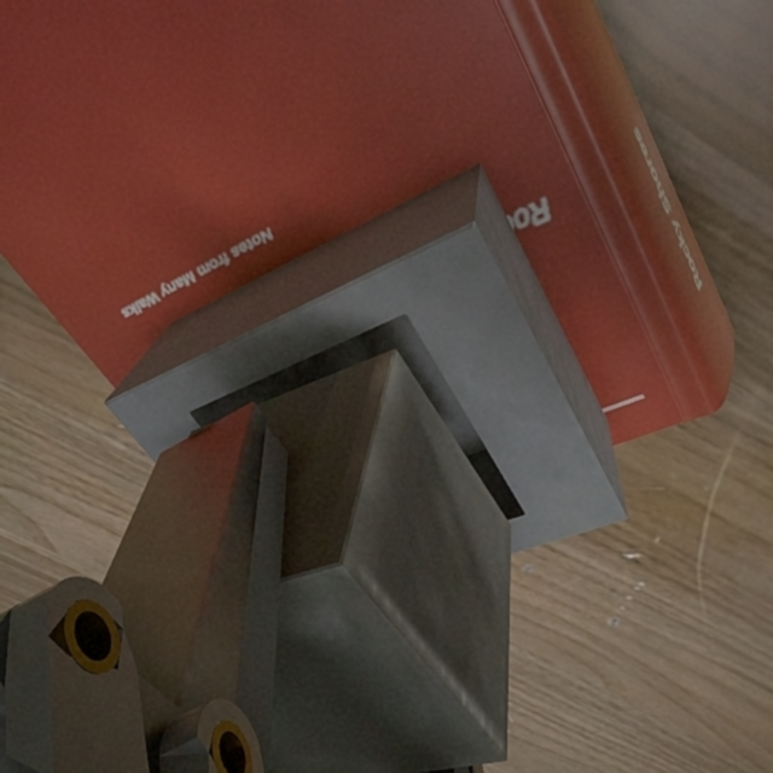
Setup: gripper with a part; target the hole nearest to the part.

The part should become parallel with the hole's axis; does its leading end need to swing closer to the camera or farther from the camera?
farther

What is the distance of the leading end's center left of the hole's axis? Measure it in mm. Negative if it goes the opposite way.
0

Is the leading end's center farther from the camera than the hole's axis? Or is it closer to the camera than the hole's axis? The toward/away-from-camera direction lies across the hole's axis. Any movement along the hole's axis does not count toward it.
closer
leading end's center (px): (352, 479)
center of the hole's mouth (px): (358, 463)
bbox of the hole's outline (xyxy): [188, 313, 525, 579]
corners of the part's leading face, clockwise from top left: (190, 430), (395, 347), (511, 527), (320, 579)
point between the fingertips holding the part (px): (324, 551)
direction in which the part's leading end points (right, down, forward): [0.15, -0.59, 0.79]
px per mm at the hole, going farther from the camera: 3.3
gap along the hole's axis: 8 mm
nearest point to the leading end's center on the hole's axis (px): (352, 483)
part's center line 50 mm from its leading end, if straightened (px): (301, 664)
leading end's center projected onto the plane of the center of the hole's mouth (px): (358, 459)
